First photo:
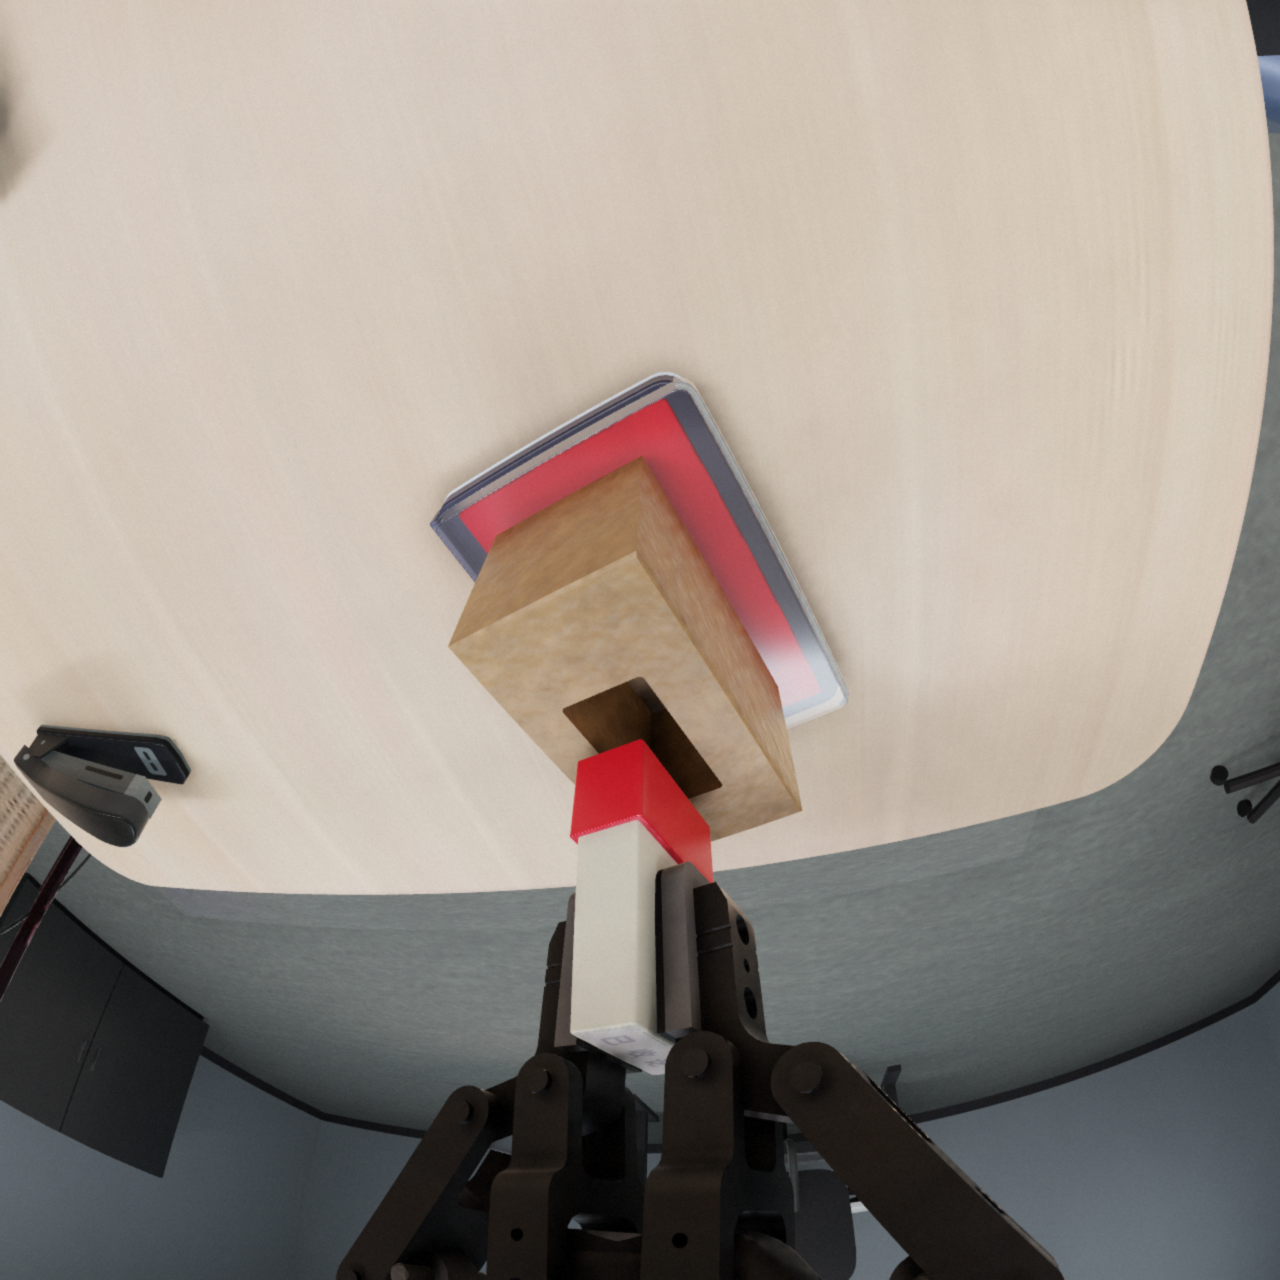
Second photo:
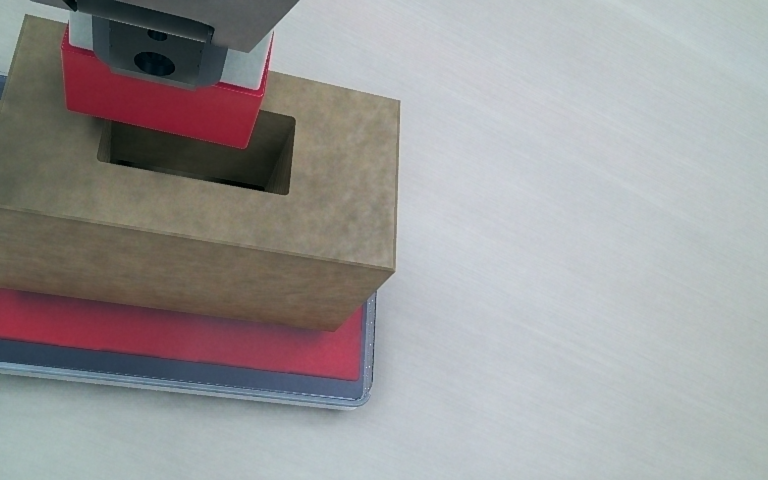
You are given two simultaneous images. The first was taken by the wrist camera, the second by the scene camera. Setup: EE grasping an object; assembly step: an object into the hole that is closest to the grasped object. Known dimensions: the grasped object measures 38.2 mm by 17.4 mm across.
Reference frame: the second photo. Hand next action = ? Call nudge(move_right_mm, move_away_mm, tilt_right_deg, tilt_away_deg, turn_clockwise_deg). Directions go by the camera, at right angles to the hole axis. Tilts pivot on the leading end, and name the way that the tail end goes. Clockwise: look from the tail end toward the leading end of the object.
nudge(9.3, -4.7, 1, 0, -2)
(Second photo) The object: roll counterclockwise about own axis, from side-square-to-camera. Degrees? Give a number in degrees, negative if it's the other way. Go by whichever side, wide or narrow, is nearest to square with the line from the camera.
-4
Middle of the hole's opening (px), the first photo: (646, 750)
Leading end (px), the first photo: (647, 796)
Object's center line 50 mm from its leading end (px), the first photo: (646, 985)
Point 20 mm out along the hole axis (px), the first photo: (645, 815)
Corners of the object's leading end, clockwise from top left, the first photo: (576, 761), (642, 737), (710, 827), (651, 845)
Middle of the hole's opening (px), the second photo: (202, 137)
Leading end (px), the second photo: (165, 97)
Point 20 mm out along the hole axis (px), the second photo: (213, 89)
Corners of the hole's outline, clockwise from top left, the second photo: (113, 78), (296, 117), (288, 196), (95, 160)
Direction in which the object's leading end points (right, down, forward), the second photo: [-0.32, 0.37, 0.87]
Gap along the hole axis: 5.8 mm
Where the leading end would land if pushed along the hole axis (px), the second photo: (163, 111)
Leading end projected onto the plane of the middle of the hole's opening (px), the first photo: (647, 779)
